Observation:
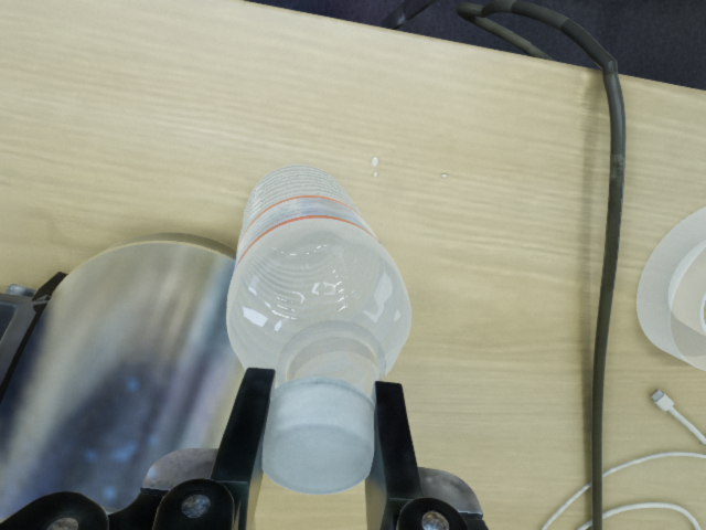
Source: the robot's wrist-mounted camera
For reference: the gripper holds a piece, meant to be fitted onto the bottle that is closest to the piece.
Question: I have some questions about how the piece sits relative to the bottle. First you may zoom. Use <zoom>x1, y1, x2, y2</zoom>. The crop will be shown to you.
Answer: <zoom>210, 280, 460, 530</zoom>
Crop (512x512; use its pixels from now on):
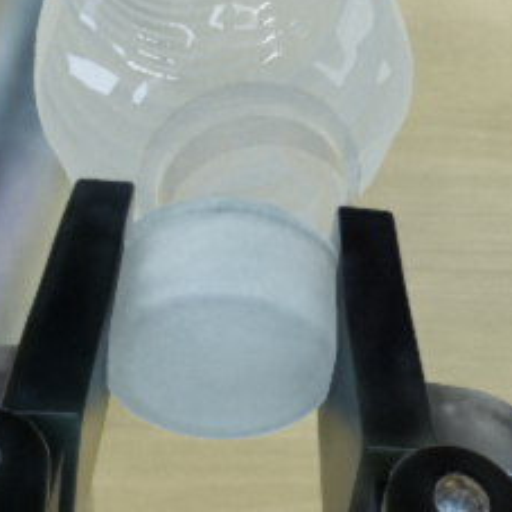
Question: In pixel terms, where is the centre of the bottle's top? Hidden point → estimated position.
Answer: [261, 234]
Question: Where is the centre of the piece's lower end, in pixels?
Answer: [224, 283]
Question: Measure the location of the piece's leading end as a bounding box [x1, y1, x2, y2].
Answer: [104, 195, 345, 360]
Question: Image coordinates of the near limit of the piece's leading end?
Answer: [203, 196]
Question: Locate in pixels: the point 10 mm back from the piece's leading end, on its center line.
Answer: [219, 355]
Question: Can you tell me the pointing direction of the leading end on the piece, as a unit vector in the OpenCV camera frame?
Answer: [0.00, -0.53, 0.85]
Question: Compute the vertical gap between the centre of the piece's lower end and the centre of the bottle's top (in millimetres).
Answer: 6
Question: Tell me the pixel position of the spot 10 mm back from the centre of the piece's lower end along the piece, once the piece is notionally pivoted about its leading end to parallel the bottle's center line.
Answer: [233, 341]
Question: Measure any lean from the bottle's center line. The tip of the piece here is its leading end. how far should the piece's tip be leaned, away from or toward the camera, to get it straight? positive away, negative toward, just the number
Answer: +11°
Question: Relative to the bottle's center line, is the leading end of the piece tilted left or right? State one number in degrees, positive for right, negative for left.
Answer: 10
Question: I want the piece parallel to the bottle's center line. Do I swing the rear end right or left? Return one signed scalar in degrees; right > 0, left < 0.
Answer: 10
